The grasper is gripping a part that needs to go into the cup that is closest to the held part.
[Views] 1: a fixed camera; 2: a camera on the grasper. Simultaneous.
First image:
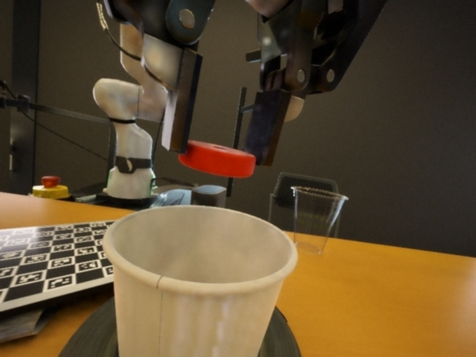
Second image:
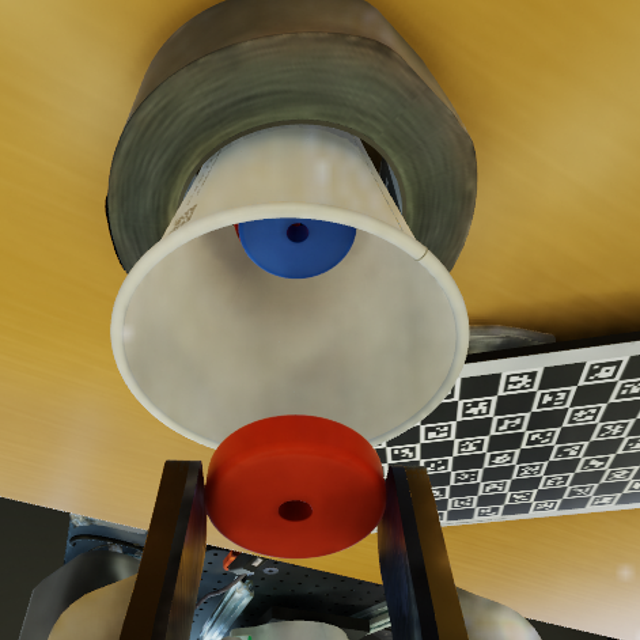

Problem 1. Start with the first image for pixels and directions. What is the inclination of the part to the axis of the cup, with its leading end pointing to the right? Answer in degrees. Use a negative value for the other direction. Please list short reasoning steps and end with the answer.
Leading end at (215, 167)
10 mm back along its center line: (220, 147)
If it were straight, that would be at (218, 147)
The difference has a component of 1.3 px to the right
At about 2.04 px/mm, that's 1.3 / 2.04 = 0.6 mm
Its back end leans asin(0.6 / 10) = 3° that way, so its leading end points to the left
Answer: -3

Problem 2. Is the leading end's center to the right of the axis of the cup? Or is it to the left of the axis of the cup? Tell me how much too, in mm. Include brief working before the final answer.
Leading end at (215, 167), cup at (208, 230)
Gap along the axis ≈ 32.7 mm
Pushed straight in, it lands at (207, 229)
Its miss has a component of 1.2 px to the left
Scale that way ≈ 1.94 px/mm
Offset = 1.2 / 1.94 = 0.6 mm
Answer: 0.6 mm left

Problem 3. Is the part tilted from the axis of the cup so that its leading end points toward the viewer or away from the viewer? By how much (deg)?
6° away
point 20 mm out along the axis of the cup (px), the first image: (213, 192)
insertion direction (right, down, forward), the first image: [-0.15, 0.98, 0.11]
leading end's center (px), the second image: (294, 473)
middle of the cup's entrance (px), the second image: (291, 363)
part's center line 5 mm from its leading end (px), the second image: (295, 491)
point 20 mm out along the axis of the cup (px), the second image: (292, 424)
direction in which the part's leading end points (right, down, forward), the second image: [0.01, -0.63, 0.78]
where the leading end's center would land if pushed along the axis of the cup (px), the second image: (292, 364)
